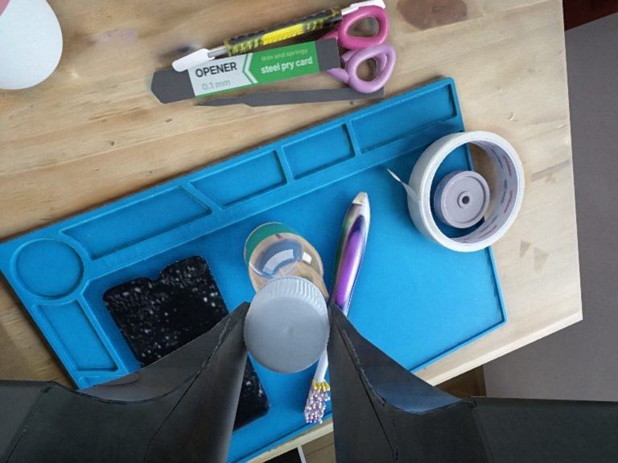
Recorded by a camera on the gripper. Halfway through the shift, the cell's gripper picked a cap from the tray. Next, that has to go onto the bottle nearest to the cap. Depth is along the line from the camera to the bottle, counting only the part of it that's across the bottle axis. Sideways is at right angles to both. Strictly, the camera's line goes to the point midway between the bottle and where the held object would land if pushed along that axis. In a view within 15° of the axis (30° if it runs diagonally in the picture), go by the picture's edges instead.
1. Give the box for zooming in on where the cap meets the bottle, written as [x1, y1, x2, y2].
[170, 220, 360, 410]
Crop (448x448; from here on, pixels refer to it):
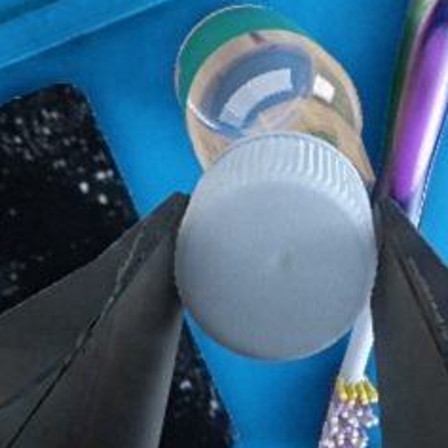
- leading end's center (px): (280, 216)
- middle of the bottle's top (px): (316, 182)
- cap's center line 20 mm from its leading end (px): (275, 260)
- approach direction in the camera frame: [-0.26, -0.20, 0.95]
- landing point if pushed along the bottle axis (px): (254, 163)
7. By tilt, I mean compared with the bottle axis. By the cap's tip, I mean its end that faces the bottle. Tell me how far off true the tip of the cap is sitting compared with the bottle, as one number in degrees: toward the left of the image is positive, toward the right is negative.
-10°
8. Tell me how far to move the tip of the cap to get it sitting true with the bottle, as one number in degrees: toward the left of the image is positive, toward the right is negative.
10°
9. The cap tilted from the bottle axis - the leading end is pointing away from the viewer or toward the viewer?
away
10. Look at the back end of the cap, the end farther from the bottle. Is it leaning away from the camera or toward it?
Toward it
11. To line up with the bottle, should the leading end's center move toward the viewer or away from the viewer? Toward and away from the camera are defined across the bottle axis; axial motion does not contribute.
away
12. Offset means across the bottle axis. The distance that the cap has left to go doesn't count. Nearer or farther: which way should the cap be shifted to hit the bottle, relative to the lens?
Farther
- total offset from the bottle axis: 14 mm
